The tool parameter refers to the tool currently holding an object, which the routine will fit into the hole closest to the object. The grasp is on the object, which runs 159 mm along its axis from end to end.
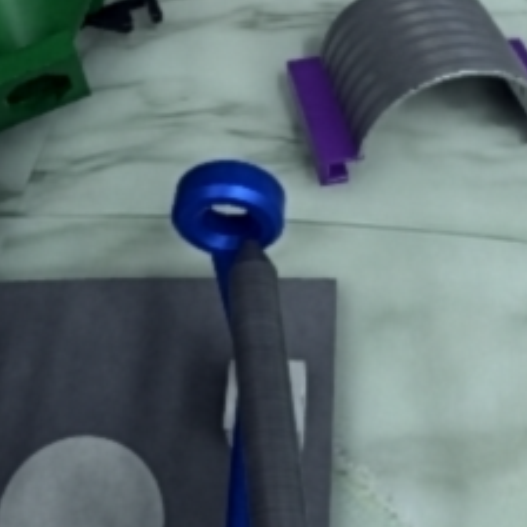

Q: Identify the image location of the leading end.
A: (249, 243)
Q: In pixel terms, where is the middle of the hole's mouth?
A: (226, 228)
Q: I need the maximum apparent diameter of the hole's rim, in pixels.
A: 66
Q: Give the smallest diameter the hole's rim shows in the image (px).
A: 40
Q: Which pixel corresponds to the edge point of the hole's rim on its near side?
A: (228, 207)
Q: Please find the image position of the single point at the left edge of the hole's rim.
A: (192, 224)
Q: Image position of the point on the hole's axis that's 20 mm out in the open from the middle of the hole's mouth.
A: (217, 296)
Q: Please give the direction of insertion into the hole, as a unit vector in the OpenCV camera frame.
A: [0.04, -0.93, 0.37]
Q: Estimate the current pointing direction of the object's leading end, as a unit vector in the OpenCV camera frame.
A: [-0.13, -0.93, 0.35]
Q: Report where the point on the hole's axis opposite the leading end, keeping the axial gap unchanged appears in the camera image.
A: (225, 236)
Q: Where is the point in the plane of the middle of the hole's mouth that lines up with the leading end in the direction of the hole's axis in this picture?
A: (250, 235)
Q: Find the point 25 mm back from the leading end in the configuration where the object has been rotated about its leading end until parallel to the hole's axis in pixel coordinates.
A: (240, 331)
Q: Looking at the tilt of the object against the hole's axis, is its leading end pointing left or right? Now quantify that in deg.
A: 9 degrees left
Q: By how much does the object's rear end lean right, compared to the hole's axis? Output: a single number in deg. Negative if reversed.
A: 9
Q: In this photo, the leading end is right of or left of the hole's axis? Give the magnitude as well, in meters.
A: 0.0061 m right
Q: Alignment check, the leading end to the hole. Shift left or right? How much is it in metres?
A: 0.0061 m left
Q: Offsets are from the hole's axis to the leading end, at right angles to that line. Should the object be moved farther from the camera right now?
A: No
